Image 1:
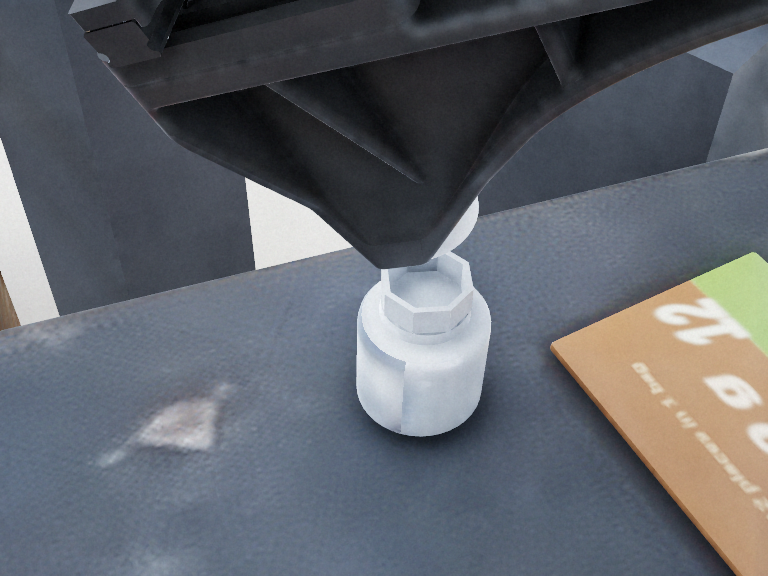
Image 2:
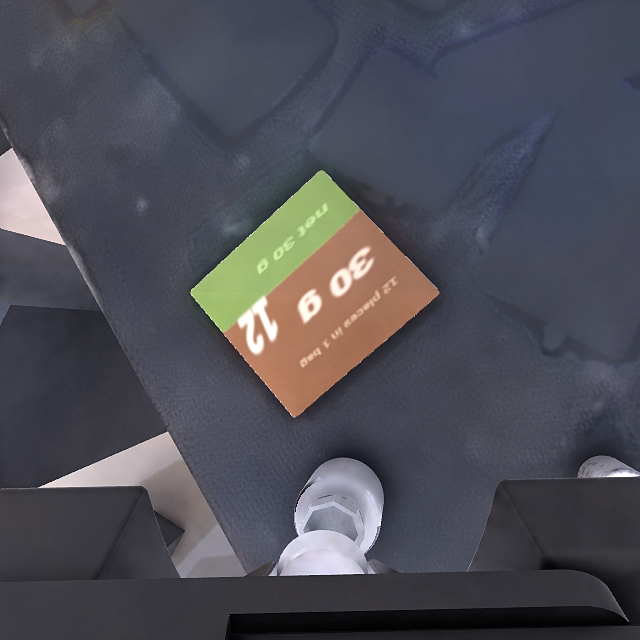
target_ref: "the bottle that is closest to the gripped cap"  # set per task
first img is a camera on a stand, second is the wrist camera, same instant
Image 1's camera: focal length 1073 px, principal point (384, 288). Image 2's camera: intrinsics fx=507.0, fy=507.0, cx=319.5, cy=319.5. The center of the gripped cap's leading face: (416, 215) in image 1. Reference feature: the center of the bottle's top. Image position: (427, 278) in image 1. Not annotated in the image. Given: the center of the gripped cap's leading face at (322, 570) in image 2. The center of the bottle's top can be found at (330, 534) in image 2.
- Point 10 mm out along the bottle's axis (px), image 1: (428, 248)
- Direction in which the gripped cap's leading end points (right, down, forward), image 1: [0.16, 0.56, 0.81]
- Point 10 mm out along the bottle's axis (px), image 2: (326, 546)
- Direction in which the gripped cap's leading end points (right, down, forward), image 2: [0.00, -0.12, 0.99]
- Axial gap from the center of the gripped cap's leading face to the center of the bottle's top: 19.4 mm
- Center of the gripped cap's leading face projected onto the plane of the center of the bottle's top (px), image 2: (331, 543)
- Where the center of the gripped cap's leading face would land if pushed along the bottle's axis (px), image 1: (413, 276)
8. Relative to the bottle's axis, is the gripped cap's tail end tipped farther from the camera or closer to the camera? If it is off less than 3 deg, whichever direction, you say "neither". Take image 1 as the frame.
Closer
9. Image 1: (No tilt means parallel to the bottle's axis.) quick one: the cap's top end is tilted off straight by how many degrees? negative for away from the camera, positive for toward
+7.6°
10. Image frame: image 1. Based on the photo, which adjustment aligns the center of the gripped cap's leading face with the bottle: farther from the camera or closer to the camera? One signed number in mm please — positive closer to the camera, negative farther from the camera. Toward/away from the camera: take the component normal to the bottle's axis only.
0.4
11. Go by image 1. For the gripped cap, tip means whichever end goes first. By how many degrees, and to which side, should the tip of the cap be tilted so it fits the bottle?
9.3° to the left
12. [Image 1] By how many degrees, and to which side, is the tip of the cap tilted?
9.3° to the right
